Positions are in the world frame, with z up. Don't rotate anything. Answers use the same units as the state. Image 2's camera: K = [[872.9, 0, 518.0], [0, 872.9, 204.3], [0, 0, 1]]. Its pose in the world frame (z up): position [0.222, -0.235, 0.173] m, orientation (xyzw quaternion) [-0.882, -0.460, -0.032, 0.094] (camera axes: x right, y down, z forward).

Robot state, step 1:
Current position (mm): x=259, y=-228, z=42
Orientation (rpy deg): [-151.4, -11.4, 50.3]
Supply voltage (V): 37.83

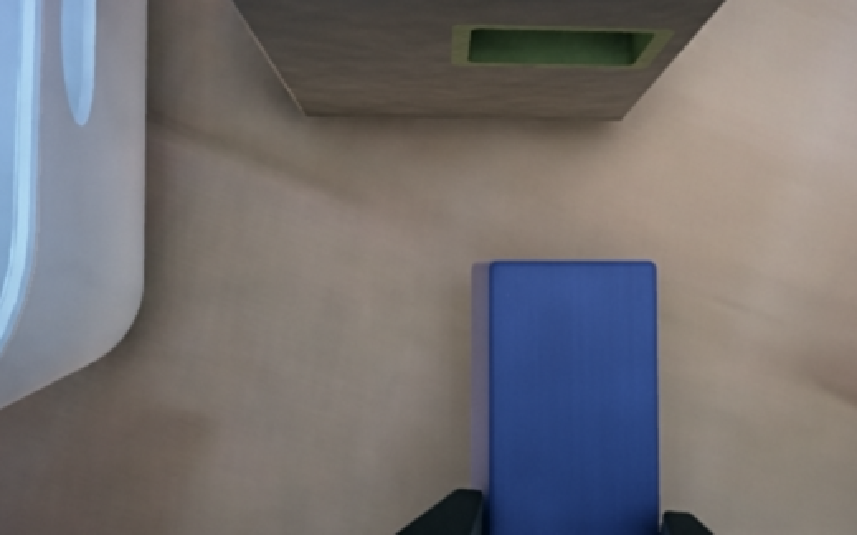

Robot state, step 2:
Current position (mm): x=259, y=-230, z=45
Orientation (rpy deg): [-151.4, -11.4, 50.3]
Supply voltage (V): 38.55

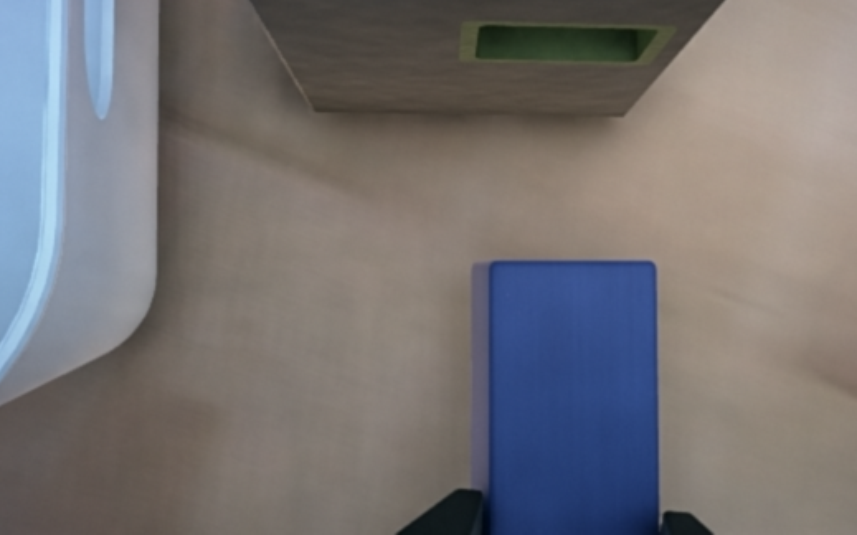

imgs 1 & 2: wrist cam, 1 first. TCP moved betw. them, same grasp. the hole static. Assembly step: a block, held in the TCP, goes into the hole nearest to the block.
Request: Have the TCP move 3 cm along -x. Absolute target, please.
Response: x=229, y=-230, z=45
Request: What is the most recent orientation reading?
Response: [-151.4, -11.4, 50.3]
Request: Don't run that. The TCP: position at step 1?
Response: x=259, y=-228, z=42
